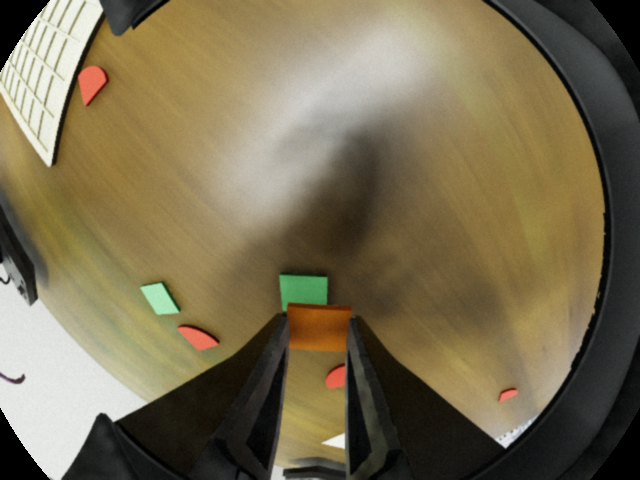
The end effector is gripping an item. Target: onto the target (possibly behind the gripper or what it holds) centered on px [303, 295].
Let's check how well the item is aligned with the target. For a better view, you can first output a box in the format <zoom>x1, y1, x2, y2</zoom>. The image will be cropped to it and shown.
<zoom>230, 190, 410, 370</zoom>
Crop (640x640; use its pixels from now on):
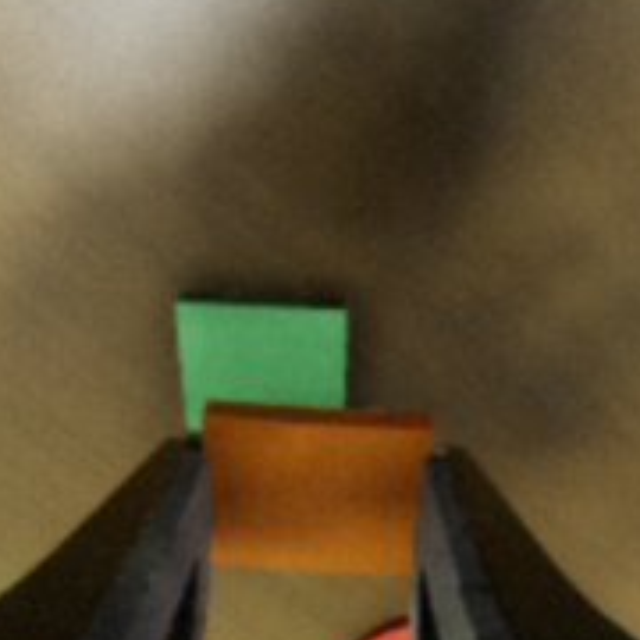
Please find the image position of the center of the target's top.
(261, 374)
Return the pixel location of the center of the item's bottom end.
(315, 484)
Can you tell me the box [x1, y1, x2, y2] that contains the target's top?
[173, 301, 347, 440]
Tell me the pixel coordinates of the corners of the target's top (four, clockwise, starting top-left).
(173, 301), (347, 309), (343, 440), (186, 431)
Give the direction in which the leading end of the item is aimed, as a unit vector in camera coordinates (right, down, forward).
[0.06, -0.44, 0.90]
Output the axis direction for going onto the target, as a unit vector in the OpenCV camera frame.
[0.07, -0.42, 0.90]
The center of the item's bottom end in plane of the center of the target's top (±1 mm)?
No
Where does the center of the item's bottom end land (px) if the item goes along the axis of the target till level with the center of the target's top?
(330, 335)
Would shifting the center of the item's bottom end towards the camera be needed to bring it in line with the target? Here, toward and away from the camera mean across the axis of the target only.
No
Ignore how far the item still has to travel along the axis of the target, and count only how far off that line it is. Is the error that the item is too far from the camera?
No
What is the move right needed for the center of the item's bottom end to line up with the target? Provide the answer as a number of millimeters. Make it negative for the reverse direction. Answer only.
-9
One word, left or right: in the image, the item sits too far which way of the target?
right
